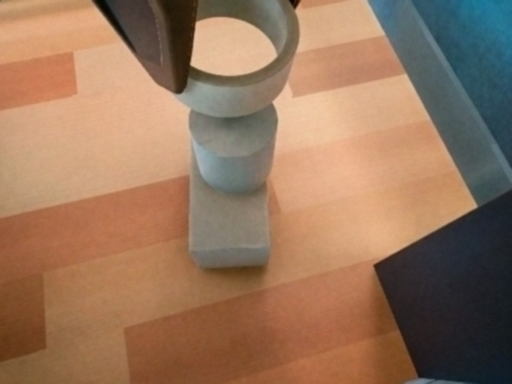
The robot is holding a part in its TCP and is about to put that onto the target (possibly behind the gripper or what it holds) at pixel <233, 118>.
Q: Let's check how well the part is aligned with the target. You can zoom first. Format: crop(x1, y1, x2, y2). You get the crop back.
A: crop(110, 0, 330, 220)
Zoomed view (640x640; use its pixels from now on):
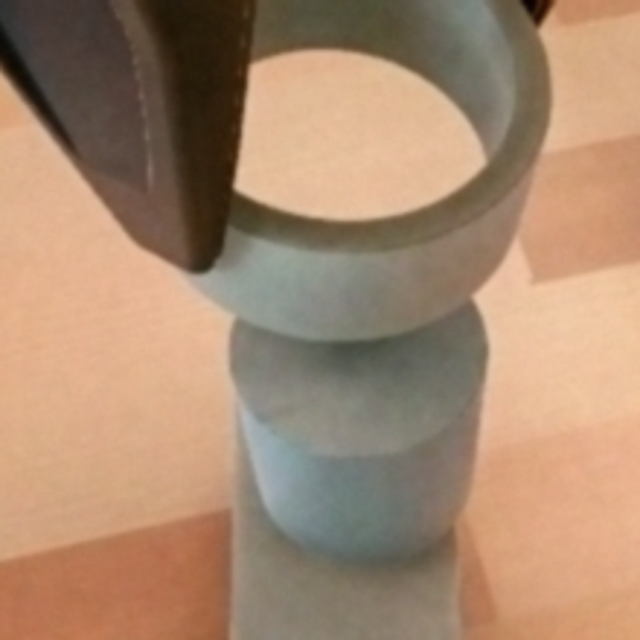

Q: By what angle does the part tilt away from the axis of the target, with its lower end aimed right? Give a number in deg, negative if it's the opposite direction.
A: -5

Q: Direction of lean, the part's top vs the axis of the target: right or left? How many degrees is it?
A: right, 5°

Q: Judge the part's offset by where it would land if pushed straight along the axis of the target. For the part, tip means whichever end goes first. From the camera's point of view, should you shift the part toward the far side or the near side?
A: The near side

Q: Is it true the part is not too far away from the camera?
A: No

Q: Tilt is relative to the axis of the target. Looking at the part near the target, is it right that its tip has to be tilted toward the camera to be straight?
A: Yes

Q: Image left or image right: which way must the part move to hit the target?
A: Image right

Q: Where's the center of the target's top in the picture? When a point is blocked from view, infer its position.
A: (358, 344)

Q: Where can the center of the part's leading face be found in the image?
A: (334, 175)

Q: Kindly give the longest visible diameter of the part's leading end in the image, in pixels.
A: 386 px

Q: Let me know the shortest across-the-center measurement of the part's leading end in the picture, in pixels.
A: 315 px

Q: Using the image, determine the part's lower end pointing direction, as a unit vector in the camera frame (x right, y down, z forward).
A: [-0.11, 0.33, 0.94]

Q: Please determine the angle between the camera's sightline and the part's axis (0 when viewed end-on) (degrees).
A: 39°

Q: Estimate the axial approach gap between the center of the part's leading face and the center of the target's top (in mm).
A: 12 mm

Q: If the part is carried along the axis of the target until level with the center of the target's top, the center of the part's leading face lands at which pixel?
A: (339, 250)

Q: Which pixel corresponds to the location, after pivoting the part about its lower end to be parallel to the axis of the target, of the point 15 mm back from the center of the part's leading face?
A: (325, 58)

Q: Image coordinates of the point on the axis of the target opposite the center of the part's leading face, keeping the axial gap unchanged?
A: (354, 274)
